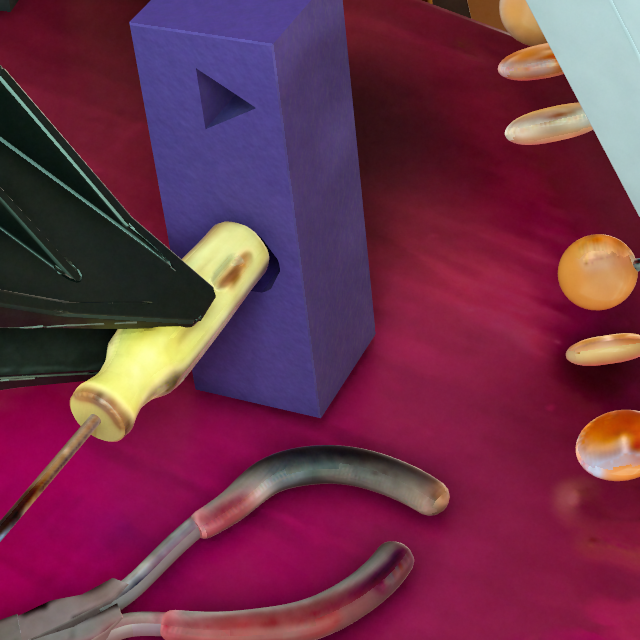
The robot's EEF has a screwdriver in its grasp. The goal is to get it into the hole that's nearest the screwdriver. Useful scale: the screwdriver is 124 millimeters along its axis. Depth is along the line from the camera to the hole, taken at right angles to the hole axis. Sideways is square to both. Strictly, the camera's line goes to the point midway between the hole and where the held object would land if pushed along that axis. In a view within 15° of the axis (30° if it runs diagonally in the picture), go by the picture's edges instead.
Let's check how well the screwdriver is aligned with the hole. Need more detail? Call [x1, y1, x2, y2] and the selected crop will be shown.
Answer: [50, 120, 410, 480]
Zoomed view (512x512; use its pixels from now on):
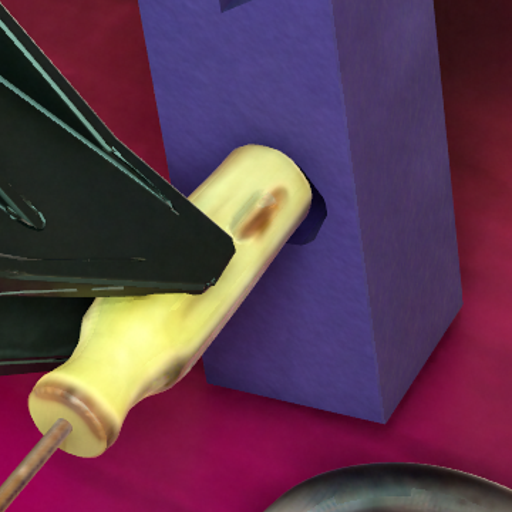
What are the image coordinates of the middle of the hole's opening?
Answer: (274, 198)
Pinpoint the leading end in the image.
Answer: (273, 179)
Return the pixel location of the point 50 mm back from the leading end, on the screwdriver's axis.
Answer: (120, 359)
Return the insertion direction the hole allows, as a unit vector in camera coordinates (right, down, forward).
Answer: [0.41, -0.60, 0.69]
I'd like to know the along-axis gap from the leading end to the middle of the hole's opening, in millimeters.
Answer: 1.7 mm
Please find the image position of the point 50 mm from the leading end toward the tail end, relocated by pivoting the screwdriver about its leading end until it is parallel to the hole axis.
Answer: (139, 353)
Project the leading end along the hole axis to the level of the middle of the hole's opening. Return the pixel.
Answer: (277, 174)
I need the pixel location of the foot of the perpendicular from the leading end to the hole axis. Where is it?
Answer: (270, 204)
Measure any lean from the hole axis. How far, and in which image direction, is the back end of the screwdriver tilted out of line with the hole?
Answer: 2.1° to the left
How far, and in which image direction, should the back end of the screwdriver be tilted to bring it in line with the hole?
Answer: 2.1° to the right
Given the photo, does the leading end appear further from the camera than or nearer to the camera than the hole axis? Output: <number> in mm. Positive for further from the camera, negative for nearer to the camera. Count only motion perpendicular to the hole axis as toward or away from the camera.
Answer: -5.4
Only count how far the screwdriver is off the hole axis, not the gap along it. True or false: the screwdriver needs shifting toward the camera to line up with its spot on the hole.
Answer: False
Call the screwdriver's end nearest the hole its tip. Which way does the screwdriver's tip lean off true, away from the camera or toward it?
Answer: Toward
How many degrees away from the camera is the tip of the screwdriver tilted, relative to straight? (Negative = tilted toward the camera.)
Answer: -5.0°
